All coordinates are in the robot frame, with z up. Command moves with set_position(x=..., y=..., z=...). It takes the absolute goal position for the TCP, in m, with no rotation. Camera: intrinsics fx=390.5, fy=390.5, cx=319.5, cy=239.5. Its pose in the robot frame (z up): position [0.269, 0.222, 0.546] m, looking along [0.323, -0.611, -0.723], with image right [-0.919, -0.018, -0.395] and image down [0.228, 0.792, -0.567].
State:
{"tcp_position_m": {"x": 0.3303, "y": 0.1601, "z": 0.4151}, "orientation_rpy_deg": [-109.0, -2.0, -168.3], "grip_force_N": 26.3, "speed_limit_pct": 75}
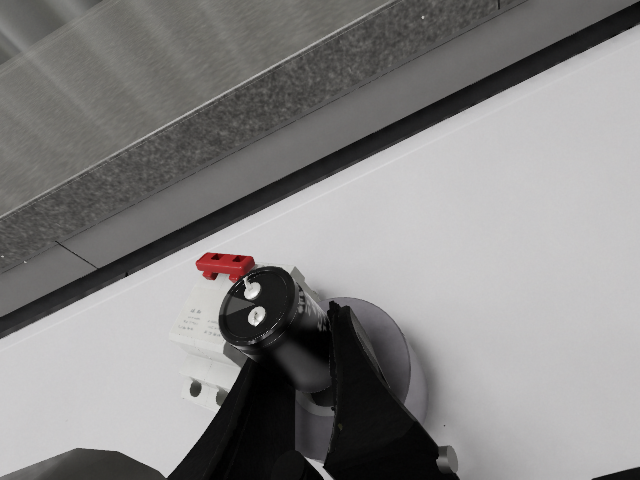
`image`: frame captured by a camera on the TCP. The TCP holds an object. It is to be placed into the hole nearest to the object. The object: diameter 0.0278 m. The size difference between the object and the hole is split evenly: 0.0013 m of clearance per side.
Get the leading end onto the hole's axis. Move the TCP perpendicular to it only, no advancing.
set_position(x=0.3320, y=0.1584, z=0.4151)
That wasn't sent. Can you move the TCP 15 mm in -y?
set_position(x=0.3303, y=0.1451, z=0.4151)
